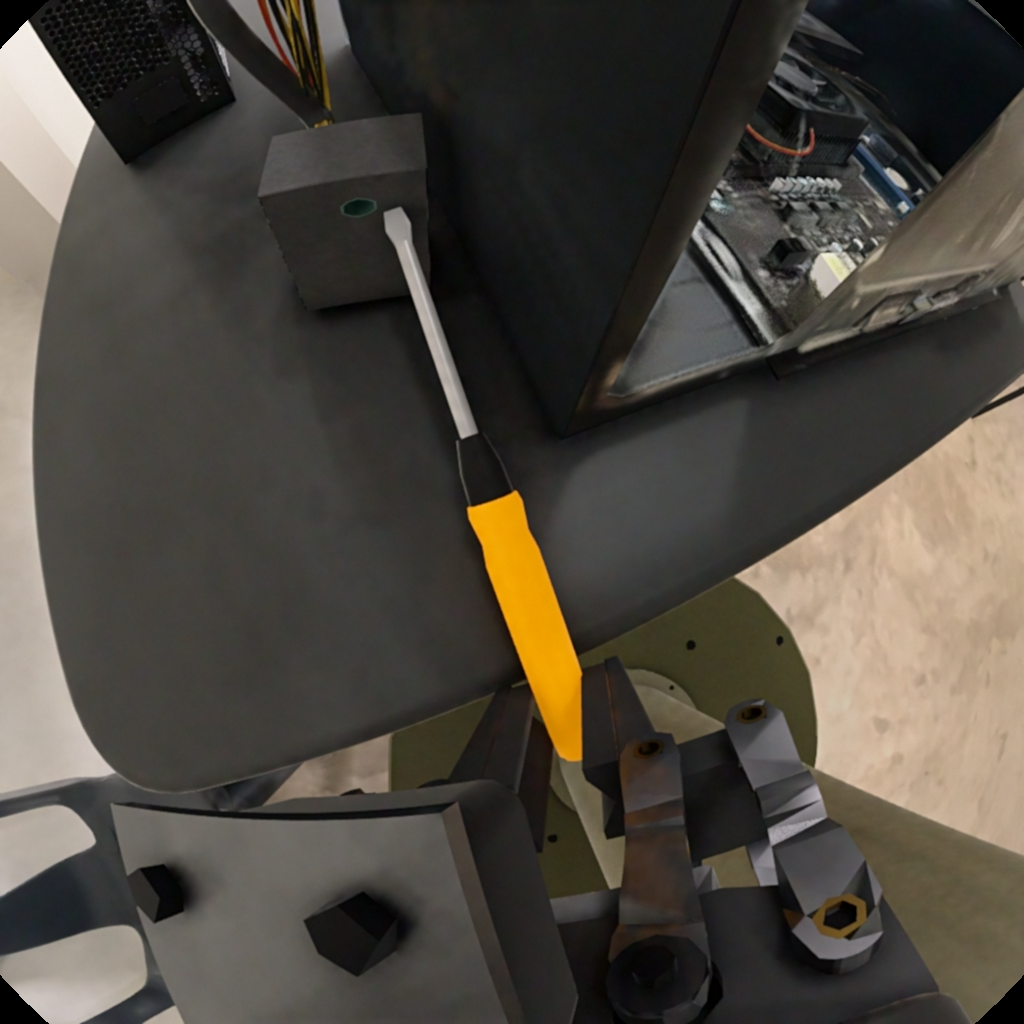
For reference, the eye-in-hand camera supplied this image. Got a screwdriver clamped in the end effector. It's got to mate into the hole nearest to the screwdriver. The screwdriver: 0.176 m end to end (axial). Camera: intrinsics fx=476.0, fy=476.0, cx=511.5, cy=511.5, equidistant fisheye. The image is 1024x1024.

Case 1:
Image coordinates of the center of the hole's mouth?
(358, 207)
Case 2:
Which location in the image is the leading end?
(392, 210)
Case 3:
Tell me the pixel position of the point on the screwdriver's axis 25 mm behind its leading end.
(415, 278)
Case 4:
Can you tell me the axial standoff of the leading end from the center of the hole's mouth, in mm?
2
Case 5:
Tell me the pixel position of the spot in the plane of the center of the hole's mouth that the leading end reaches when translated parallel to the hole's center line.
(392, 205)
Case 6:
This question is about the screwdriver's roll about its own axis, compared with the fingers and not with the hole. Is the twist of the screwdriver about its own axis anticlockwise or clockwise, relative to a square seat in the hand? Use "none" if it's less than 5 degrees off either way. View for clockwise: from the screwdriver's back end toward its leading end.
Clockwise
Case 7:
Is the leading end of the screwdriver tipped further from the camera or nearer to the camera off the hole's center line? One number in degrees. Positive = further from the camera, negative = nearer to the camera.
-14.0
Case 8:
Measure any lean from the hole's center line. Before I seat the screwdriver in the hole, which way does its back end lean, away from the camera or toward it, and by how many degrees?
Away from the camera, by 14.0 degrees.
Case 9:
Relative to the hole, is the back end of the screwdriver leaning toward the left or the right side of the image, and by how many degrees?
Toward the right side, 13.4 degrees
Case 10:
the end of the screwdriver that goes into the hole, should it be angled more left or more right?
right
